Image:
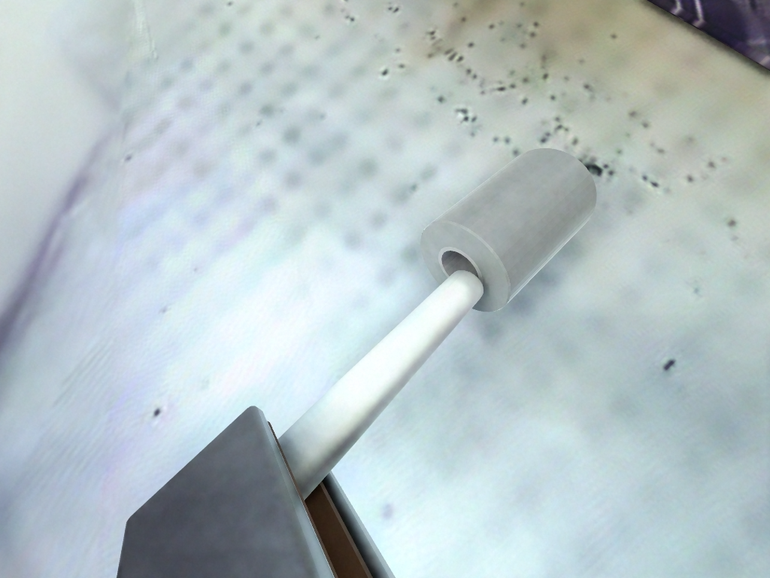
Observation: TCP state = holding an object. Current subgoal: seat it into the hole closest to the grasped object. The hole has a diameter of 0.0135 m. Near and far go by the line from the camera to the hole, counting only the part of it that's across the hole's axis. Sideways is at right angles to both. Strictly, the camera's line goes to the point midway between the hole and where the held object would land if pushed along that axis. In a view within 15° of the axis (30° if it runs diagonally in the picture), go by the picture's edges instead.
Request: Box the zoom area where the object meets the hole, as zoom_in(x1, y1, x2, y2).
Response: zoom_in(380, 220, 550, 390)
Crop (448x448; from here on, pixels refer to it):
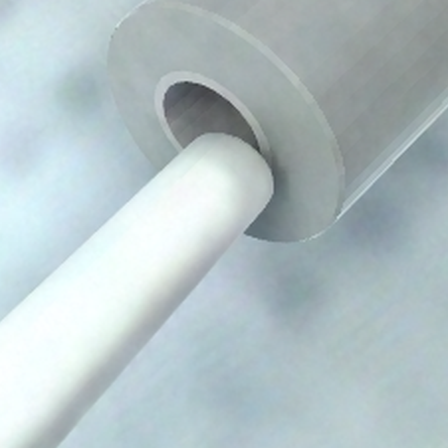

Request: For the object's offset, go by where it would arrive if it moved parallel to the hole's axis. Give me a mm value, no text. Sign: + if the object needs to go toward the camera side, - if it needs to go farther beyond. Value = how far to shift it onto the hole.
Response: -2.2

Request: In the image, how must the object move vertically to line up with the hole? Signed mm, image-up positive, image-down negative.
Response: +4.5 mm

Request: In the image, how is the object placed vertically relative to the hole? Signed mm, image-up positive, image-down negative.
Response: -4.5 mm

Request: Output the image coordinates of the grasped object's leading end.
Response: [238, 162]

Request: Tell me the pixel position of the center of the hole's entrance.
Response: [209, 132]

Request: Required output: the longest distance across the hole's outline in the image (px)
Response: 123 px

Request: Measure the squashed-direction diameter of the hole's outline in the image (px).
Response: 67 px

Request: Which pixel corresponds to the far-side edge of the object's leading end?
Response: [219, 178]

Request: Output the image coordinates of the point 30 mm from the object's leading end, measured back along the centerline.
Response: [45, 366]

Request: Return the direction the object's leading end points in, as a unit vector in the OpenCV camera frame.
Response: [0.70, -0.64, 0.32]

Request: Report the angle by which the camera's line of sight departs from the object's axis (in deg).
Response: 58°

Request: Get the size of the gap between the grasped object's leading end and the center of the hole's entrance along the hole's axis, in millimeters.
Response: 1.4 mm

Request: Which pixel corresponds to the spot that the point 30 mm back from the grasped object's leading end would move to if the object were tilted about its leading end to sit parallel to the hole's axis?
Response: [32, 352]

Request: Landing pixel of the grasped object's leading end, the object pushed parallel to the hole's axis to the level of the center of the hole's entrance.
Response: [247, 155]

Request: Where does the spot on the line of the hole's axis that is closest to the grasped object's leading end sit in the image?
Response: [201, 139]
